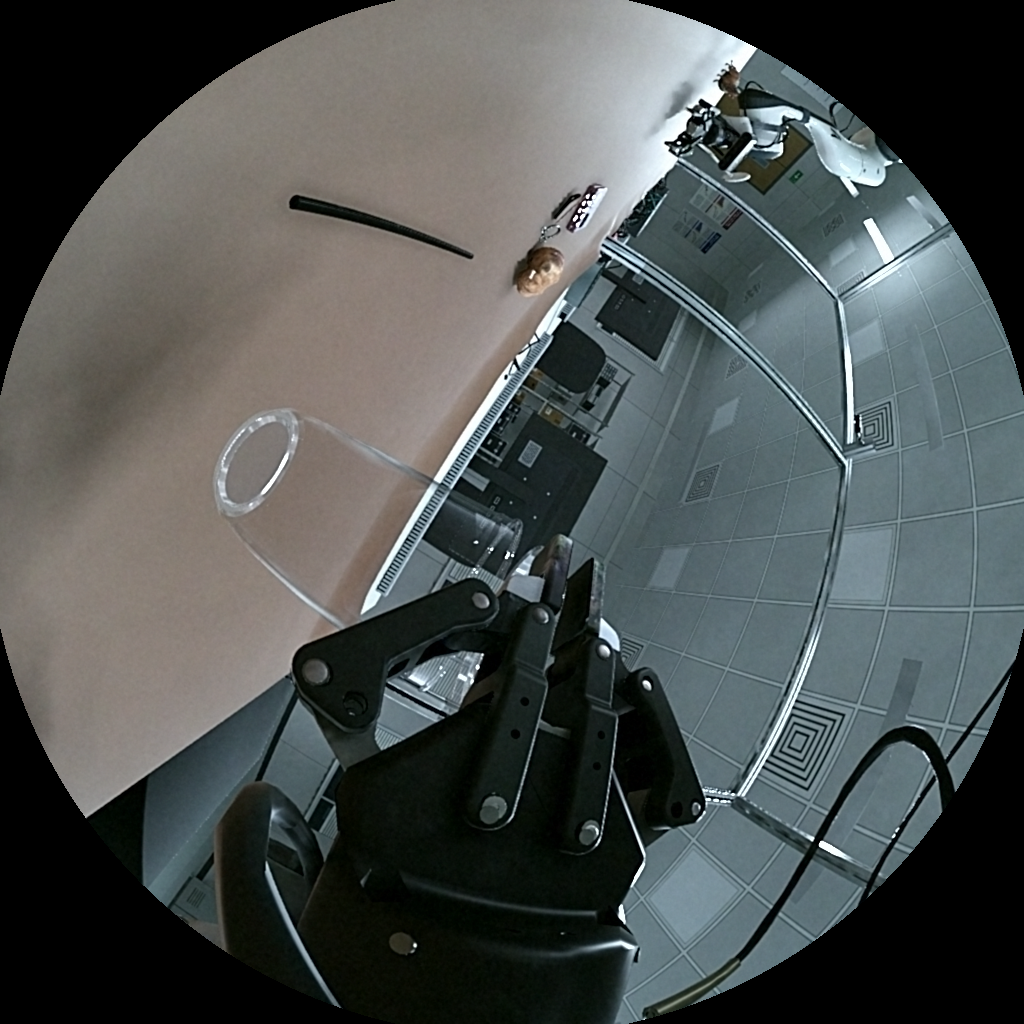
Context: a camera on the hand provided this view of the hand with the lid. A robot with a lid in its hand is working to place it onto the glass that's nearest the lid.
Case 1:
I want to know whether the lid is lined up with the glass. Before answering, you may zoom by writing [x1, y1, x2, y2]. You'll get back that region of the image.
[290, 400, 670, 780]
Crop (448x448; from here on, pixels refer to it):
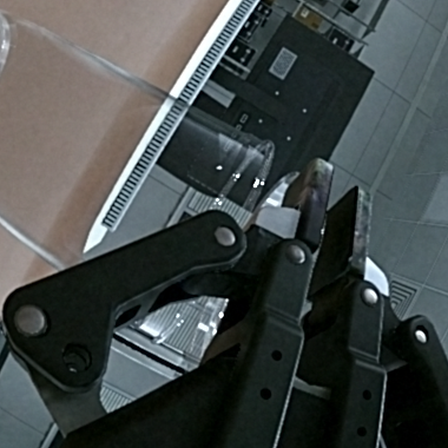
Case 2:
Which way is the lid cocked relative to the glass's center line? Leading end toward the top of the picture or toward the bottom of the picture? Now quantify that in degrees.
2° down
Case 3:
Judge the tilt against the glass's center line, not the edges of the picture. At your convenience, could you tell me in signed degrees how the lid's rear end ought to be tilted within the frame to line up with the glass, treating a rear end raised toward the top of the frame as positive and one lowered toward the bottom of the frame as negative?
-2°
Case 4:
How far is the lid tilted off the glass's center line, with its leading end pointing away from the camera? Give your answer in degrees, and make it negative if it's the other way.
1
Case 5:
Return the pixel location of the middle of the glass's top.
(212, 242)
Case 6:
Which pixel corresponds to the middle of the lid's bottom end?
(237, 274)
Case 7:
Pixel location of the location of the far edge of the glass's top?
(200, 237)
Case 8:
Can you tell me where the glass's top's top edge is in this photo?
(267, 143)
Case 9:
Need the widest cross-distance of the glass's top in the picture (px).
233
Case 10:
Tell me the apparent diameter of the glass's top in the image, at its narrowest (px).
33
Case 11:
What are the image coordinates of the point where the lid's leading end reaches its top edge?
(290, 171)
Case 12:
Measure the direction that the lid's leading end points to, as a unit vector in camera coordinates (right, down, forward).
[-0.86, -0.50, -0.09]
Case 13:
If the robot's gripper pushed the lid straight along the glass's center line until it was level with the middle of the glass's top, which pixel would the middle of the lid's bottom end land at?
(204, 255)
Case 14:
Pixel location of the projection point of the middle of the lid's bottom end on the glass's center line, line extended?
(245, 260)
